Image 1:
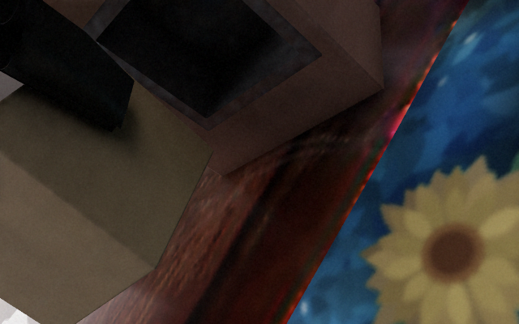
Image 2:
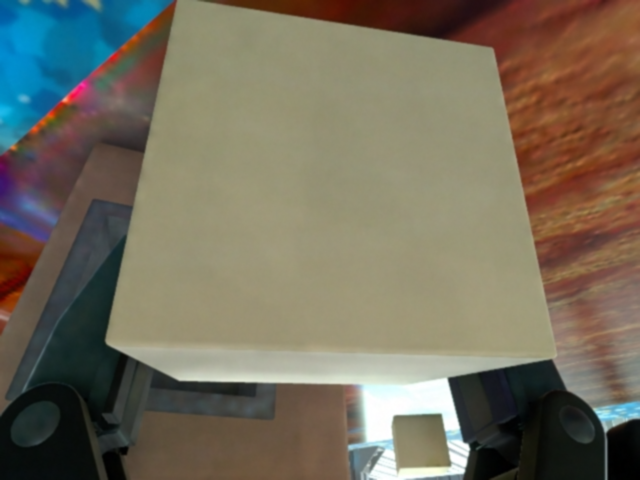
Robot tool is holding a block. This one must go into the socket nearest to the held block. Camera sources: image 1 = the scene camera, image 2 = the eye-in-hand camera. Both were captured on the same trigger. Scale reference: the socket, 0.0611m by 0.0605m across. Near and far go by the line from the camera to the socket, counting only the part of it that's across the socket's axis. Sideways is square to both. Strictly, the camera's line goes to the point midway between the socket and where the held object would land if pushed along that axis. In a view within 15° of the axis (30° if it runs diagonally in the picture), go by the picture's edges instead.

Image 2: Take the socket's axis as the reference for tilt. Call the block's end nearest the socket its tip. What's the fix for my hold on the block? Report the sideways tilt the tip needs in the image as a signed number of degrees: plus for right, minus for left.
-7°
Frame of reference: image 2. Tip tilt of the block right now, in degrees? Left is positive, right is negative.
-7°
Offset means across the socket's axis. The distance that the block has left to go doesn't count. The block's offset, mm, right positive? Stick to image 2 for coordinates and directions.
33.4 mm
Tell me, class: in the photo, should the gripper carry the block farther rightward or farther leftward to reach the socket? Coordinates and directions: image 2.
It should carry it farther leftward.
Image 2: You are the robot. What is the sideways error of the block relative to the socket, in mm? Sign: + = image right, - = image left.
+33.4 mm
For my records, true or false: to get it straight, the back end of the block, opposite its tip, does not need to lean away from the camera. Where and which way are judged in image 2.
False
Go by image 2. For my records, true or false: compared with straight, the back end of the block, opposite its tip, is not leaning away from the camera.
True
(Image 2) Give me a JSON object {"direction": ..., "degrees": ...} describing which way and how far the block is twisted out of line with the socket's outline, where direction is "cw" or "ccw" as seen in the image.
{"direction": "ccw", "degrees": 2}
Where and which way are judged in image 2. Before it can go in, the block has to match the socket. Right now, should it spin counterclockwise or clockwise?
clockwise
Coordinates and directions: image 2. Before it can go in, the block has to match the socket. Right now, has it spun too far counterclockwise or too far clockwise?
counterclockwise
